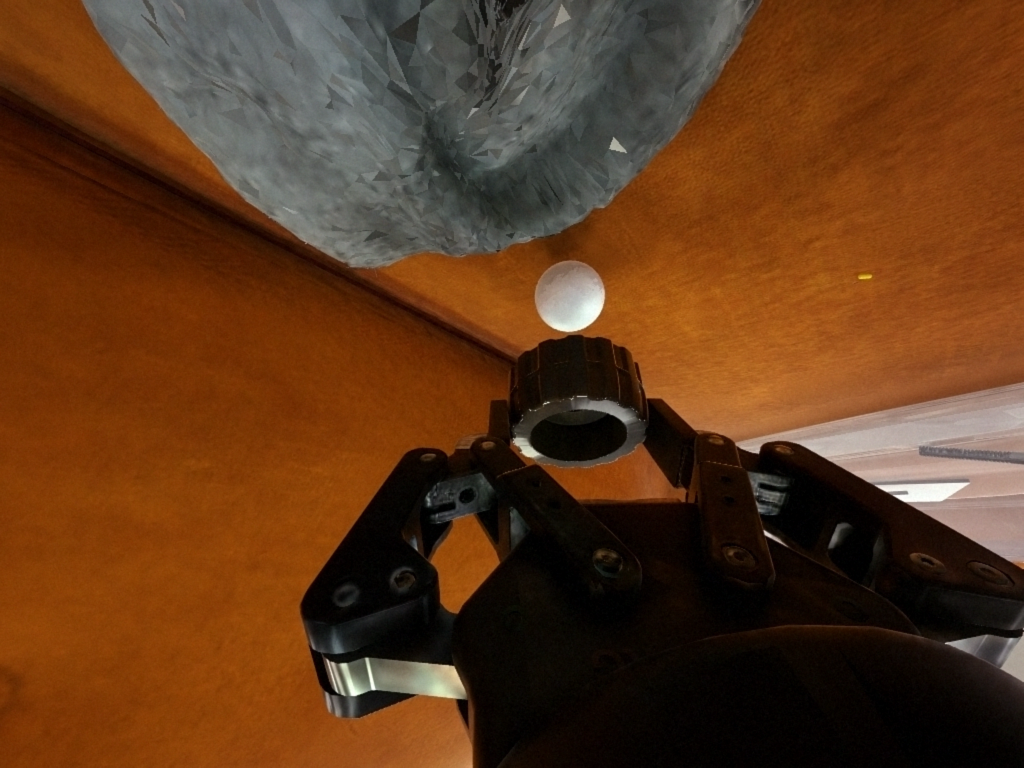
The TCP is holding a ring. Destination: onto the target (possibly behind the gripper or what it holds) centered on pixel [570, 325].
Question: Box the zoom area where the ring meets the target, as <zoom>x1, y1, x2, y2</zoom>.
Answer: <zoom>480, 250, 710, 480</zoom>
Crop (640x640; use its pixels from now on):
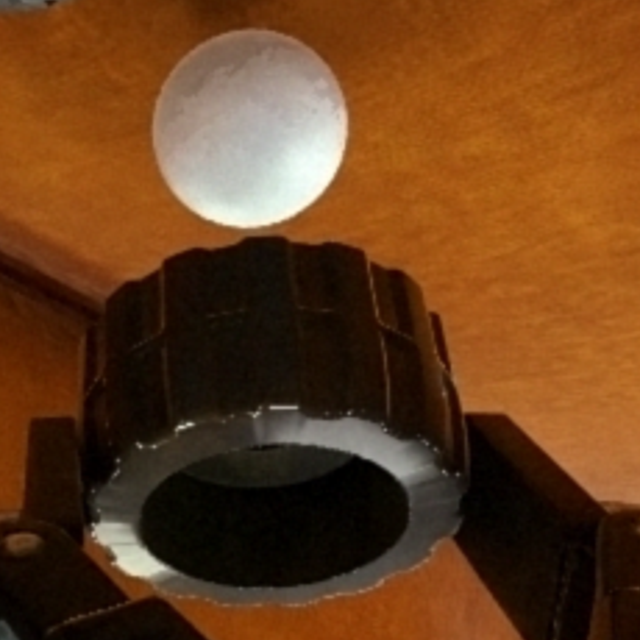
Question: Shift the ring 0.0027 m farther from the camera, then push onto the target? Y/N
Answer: No. Swing the ring's back end 2 degrees left and 14 degrees farther from the camera, pivoting on its leading end. Then make that move, and push it straight on.
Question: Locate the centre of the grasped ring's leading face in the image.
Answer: (256, 364)
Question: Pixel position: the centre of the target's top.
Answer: (252, 209)
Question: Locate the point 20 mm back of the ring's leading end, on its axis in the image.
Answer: (266, 460)
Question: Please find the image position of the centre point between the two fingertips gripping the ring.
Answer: (251, 462)
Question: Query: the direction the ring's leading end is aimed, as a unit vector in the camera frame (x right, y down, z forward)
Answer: [0.03, -0.77, 0.64]
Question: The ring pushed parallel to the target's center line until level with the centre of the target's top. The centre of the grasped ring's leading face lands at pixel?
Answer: (248, 201)
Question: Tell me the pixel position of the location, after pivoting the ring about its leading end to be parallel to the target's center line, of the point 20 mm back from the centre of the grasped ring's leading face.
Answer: (262, 475)
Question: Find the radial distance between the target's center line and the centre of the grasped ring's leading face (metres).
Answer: 0.0028
